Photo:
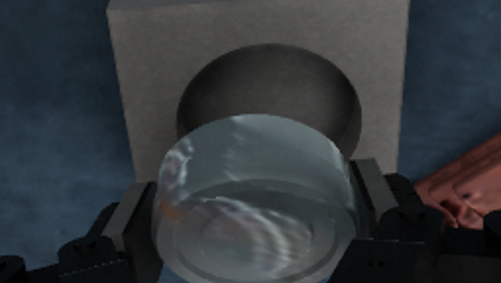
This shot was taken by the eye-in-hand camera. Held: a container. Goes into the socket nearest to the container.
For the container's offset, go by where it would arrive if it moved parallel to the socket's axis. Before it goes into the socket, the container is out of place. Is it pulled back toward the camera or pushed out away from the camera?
Pushed out

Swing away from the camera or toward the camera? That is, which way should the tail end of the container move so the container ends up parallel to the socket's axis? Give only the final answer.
Toward

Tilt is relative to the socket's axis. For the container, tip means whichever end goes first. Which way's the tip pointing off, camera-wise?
Toward the camera.

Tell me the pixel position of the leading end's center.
(251, 176)

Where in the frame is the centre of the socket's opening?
(268, 127)

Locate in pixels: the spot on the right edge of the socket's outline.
(362, 122)

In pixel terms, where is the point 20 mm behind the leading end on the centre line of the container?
(255, 236)

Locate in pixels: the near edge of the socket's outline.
(264, 43)

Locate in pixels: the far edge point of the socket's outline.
(271, 199)

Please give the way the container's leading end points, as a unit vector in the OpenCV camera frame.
[0.02, -0.69, 0.72]

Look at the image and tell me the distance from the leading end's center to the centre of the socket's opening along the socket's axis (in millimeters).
15.4 mm

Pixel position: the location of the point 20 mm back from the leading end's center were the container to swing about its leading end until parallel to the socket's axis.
(253, 225)

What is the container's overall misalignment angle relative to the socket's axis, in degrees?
12.5°
